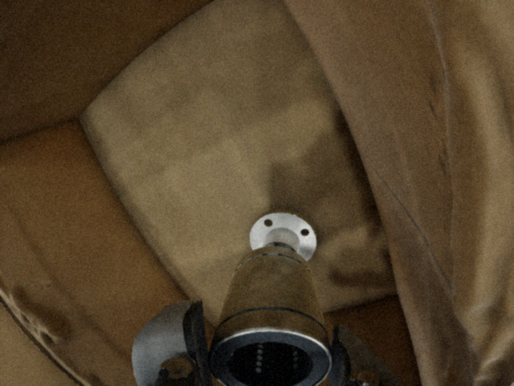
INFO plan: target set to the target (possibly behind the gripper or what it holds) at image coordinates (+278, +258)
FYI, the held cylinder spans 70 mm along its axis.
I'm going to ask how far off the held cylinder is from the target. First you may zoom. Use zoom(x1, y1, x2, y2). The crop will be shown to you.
zoom(110, 126, 370, 386)
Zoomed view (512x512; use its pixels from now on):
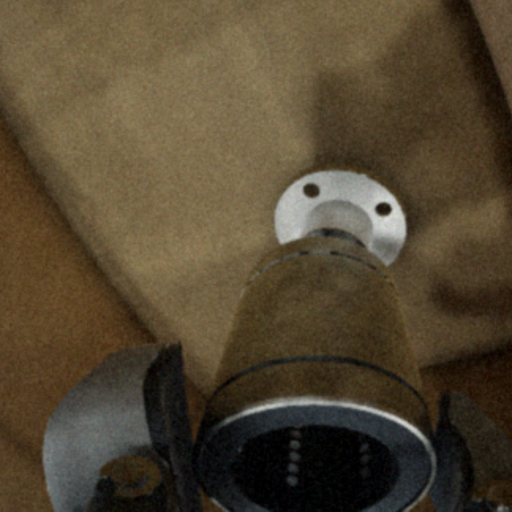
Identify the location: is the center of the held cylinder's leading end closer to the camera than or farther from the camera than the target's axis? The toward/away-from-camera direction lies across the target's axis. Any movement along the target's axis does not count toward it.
Closer
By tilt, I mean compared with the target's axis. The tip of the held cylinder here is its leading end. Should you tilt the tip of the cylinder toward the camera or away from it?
toward
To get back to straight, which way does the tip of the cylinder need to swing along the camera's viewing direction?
Toward the camera
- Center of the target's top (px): x=331, y=259
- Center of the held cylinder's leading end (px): x=319, y=305
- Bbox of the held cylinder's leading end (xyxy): [241, 235, 397, 365]
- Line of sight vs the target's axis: 38.9°
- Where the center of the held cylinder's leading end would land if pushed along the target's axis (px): x=332, y=256
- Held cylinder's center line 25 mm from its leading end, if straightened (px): x=304, y=363
